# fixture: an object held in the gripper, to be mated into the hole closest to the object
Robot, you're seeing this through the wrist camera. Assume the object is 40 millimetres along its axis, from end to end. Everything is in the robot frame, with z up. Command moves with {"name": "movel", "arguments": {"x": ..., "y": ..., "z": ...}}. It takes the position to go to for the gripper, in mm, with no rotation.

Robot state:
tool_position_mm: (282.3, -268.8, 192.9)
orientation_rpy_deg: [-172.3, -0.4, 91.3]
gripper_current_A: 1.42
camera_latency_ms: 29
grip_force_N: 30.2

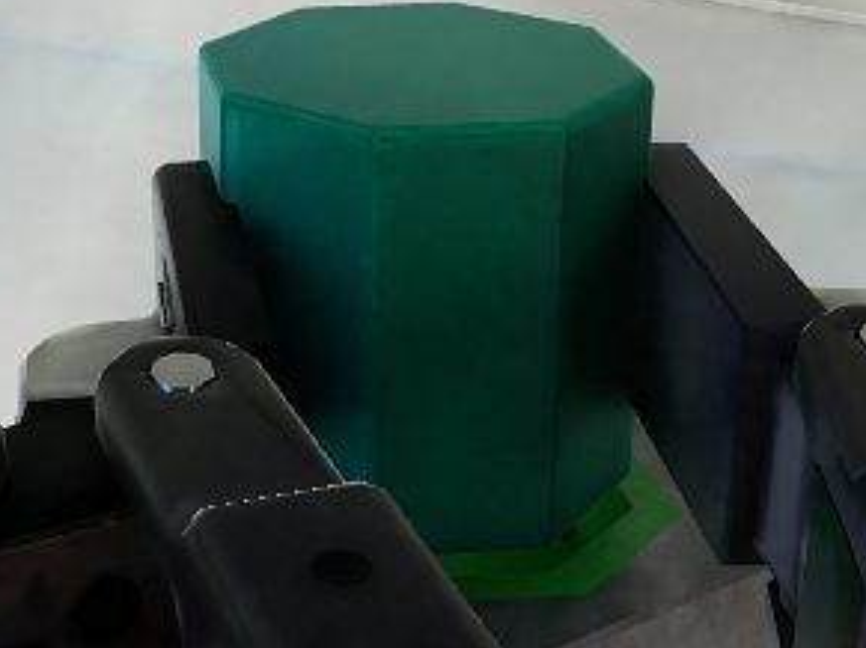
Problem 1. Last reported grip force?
30.2 N

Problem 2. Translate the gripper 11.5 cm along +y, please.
{"name": "movel", "arguments": {"x": 282.3, "y": -153.8, "z": 192.9}}
